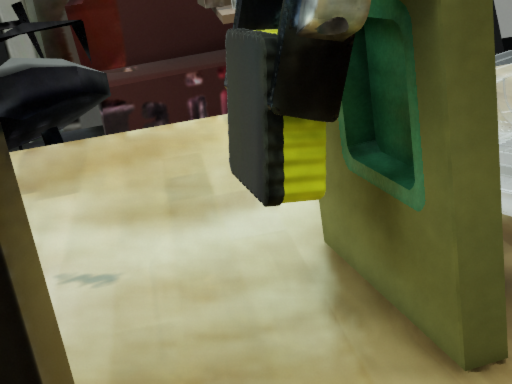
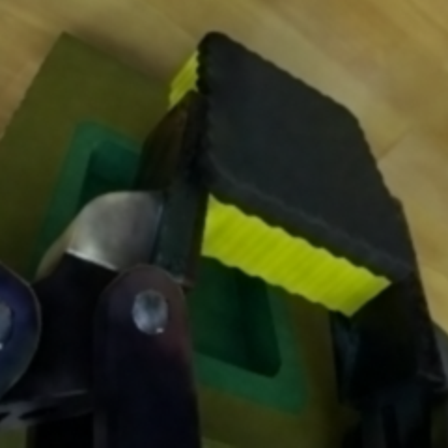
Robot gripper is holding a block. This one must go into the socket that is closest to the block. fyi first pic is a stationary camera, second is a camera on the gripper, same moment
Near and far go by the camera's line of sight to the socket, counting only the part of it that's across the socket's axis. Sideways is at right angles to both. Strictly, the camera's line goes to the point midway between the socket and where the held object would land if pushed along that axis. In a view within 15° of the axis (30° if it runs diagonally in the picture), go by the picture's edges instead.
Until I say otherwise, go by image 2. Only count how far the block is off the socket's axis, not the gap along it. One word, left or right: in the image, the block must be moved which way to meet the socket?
left

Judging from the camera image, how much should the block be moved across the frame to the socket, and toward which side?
6.2 mm toward the left

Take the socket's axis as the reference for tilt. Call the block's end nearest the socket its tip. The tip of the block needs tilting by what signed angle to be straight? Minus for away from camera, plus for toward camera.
+6°

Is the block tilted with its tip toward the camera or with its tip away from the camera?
It's tilted 6° with its tip away from the camera.

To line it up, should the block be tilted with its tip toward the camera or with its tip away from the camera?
Tilt it 6° with its tip toward the camera.

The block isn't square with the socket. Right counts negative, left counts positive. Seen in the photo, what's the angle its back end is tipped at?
-5°

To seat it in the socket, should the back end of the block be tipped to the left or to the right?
left

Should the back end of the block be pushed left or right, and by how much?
Left, 5°

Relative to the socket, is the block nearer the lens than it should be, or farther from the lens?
Farther

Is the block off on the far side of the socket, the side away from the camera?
Yes

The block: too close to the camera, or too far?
Too far
